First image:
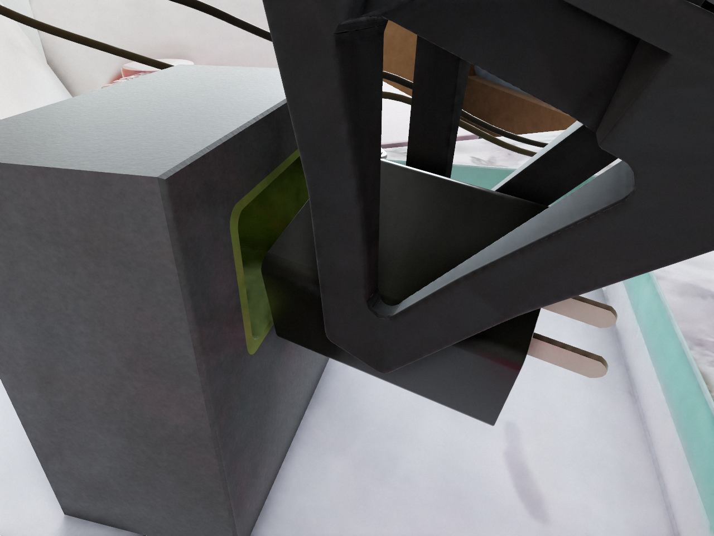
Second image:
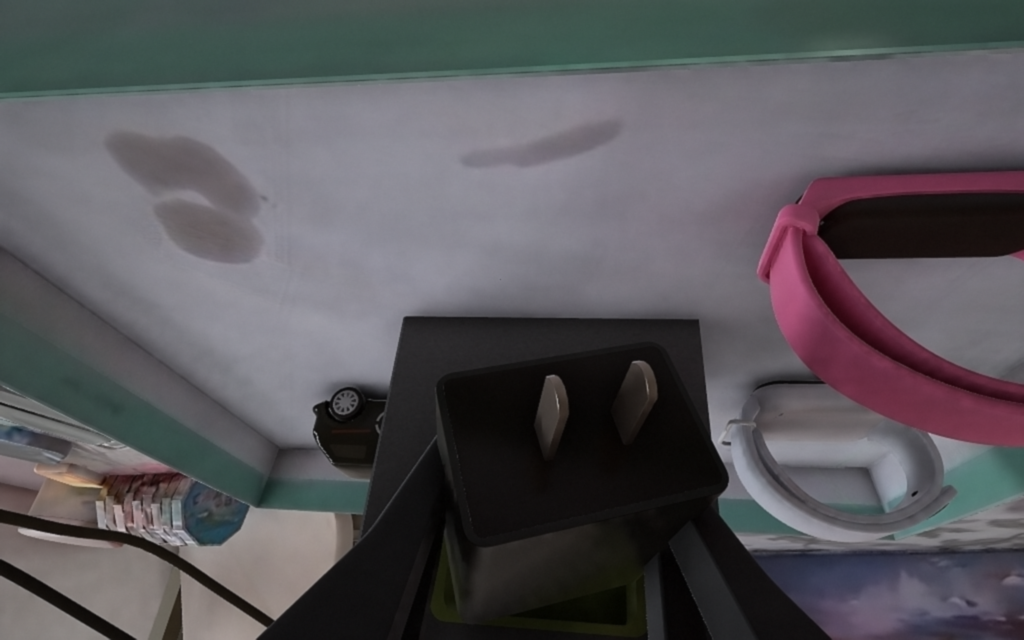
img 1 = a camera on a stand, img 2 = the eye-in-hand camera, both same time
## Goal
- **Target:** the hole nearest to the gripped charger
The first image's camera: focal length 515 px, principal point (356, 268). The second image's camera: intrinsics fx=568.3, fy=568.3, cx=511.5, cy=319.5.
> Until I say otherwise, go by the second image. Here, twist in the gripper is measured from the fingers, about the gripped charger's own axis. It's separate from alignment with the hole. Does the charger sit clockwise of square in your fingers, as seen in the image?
No

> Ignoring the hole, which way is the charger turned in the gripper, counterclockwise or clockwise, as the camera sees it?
It's turned counterclockwise in the gripper.

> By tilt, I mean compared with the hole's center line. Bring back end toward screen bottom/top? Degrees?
Toward screen bottom, 7°

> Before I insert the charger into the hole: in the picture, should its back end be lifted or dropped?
Dropped

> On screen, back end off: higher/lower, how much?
Higher, 7°

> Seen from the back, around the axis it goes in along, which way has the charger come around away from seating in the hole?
Counterclockwise

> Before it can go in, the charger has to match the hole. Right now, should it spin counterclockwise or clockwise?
clockwise

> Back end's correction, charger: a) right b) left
b

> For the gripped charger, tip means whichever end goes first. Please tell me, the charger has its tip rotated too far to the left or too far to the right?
Too far to the left.
